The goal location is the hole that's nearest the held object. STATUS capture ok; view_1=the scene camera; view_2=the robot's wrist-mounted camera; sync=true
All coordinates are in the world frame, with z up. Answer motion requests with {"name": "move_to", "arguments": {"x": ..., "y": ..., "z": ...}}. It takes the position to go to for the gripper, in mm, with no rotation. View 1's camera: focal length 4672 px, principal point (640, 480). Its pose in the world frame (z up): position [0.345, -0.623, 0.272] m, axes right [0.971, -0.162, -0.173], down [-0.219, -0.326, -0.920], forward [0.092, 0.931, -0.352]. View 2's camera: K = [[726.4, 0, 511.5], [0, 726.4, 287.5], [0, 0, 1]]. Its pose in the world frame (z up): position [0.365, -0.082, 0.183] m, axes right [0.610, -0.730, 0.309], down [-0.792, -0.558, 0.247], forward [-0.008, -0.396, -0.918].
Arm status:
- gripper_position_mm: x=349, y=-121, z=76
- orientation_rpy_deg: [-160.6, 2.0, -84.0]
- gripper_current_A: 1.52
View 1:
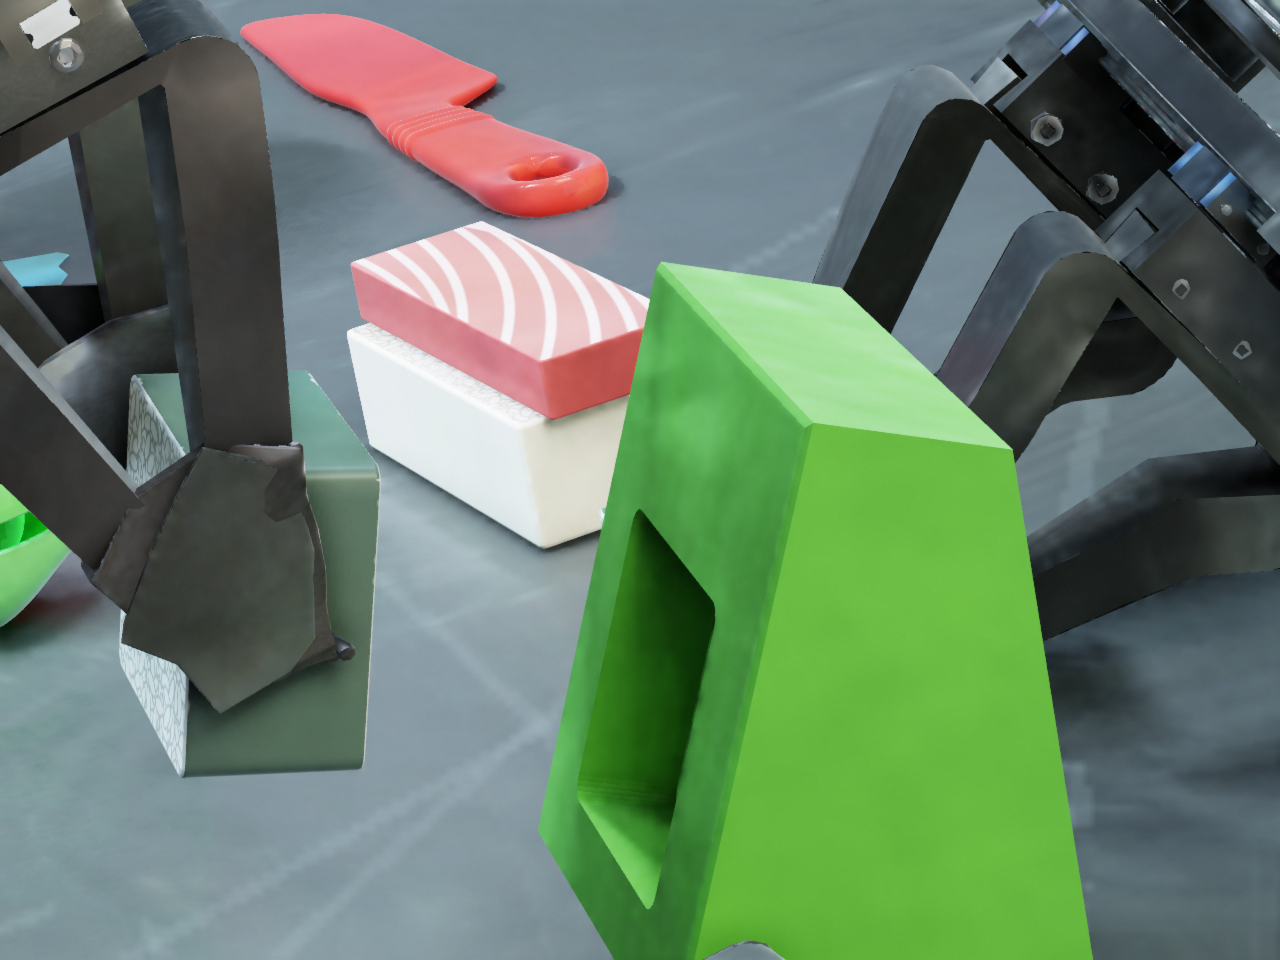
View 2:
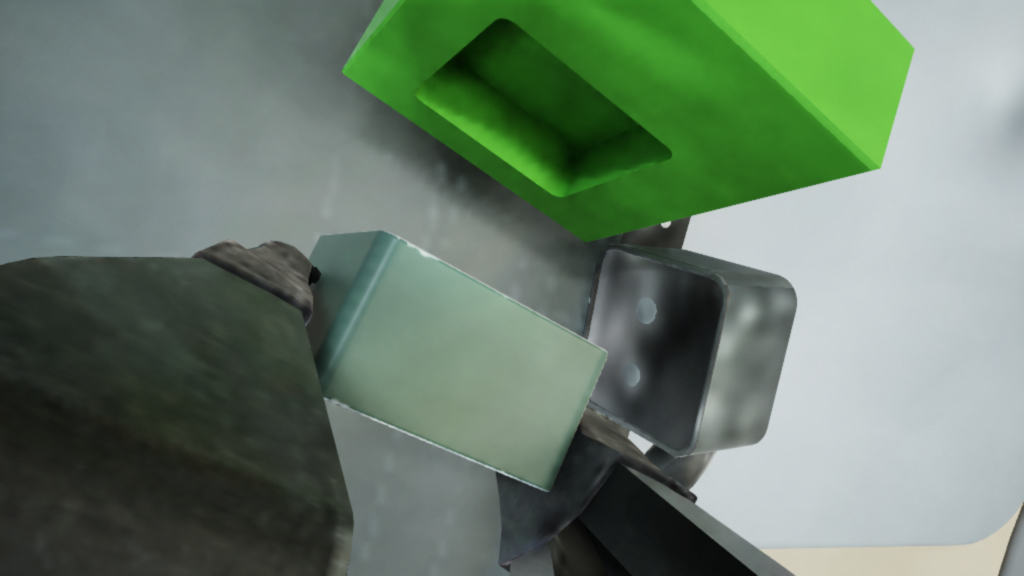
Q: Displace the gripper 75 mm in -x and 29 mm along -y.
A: {"name": "move_to", "arguments": {"x": 274, "y": -150, "z": 76}}
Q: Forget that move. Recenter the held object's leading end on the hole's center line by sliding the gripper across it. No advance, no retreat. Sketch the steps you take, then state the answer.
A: Now at x=349, y=-121, z=76
Move by x=-4, y=-4, z=-10
x: 349 - 4 = 345
y: -121 - 4 = -125
z: 76 - 10 = 66
So: {"name": "move_to", "arguments": {"x": 345, "y": -125, "z": 66}}
